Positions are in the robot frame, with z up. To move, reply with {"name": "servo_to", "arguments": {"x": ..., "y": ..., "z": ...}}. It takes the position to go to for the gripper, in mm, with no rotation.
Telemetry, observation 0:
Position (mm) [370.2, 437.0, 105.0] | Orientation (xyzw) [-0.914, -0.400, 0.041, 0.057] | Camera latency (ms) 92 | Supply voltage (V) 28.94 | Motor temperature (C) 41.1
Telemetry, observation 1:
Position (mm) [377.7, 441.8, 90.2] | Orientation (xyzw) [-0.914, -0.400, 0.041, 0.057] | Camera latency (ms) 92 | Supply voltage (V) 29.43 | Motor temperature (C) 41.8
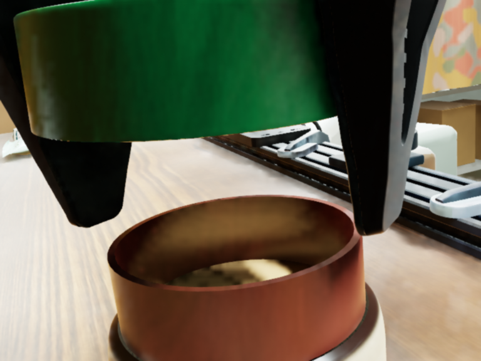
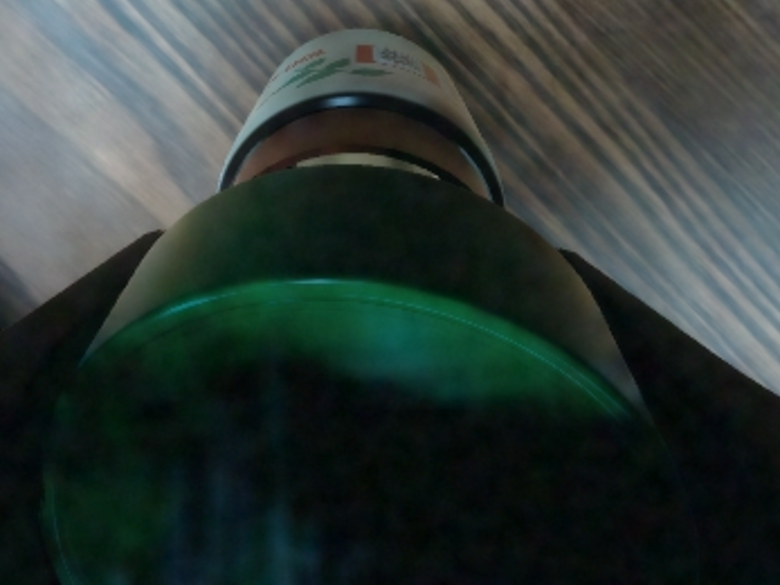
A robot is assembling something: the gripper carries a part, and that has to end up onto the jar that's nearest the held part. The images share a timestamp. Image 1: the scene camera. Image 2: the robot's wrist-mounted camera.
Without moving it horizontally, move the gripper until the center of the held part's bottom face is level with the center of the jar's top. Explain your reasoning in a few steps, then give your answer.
Now at [377.7, 441.8, 90.2]
Move by [0.0, 0.0, -30.2]
x: 377.7 + 0.0 = 377.7
y: 441.8 + 0.0 = 441.8
z: 90.2 - 30.2 = 60.0
Answer: {"name": "servo_to", "arguments": {"x": 377.7, "y": 441.8, "z": 60.0}}

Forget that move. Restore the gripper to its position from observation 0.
{"name": "servo_to", "arguments": {"x": 370.2, "y": 437.0, "z": 105.0}}

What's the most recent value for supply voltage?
29.43 V
